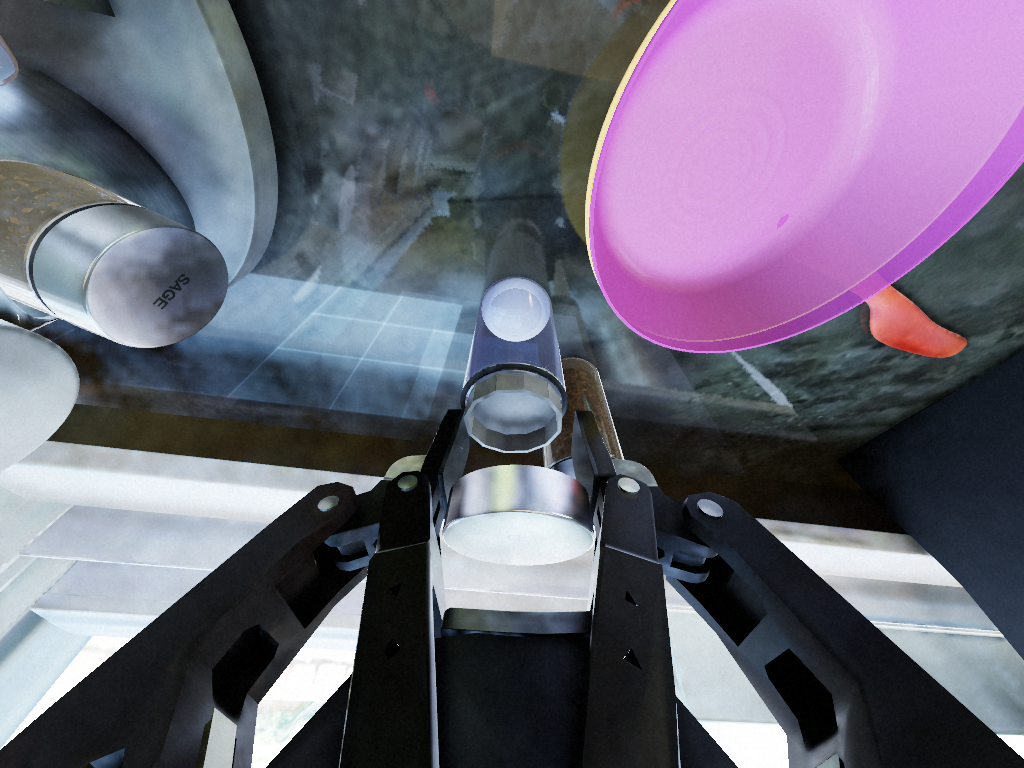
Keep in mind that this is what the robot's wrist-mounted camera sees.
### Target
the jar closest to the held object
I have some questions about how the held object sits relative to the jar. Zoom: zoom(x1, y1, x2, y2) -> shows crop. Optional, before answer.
zoom(410, 320, 680, 590)
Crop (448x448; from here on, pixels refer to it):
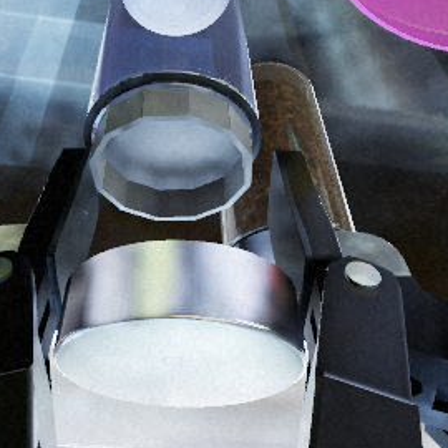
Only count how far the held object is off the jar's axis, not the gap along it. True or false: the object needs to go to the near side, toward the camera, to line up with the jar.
True
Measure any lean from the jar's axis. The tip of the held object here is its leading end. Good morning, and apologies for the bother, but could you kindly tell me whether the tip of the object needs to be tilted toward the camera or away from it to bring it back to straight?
Away
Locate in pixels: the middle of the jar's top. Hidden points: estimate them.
(171, 174)
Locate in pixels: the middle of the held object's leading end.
(180, 299)
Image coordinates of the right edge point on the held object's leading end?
(294, 303)
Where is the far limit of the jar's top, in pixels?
(171, 221)
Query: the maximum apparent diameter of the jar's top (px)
163
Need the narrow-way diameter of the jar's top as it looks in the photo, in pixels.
106
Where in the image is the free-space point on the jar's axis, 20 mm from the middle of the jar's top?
(169, 251)
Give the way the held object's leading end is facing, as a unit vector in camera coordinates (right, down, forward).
[0.03, -0.69, 0.72]
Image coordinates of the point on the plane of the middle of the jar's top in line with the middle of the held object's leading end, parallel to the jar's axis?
(180, 182)
